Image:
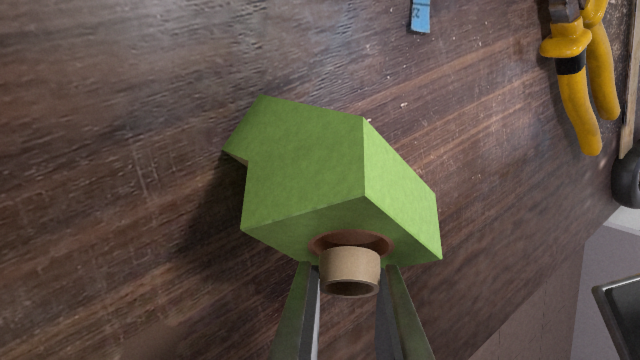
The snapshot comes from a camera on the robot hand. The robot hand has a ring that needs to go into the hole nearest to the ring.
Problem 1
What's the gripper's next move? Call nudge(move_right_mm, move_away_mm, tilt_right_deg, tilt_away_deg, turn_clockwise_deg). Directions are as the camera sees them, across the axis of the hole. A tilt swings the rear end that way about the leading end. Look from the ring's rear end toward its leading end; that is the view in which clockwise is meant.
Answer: nudge(0.5, -1.6, 1, -1, 0)

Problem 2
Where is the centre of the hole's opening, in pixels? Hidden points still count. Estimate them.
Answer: (350, 247)

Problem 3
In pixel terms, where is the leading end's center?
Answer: (349, 257)

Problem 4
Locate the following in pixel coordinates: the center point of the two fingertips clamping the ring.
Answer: (346, 303)

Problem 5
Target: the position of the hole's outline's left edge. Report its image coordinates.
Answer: (312, 247)

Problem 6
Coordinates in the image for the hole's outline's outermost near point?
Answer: (350, 231)

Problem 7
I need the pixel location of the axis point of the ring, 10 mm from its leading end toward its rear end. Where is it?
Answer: (349, 286)

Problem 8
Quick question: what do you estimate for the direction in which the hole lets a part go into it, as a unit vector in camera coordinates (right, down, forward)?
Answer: [0.03, -0.86, 0.52]

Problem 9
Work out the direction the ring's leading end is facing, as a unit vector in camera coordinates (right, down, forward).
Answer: [0.04, -0.87, 0.49]

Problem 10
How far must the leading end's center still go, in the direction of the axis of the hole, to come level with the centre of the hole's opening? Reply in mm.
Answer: 3 mm

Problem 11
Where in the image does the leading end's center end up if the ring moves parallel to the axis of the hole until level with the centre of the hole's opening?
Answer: (349, 249)
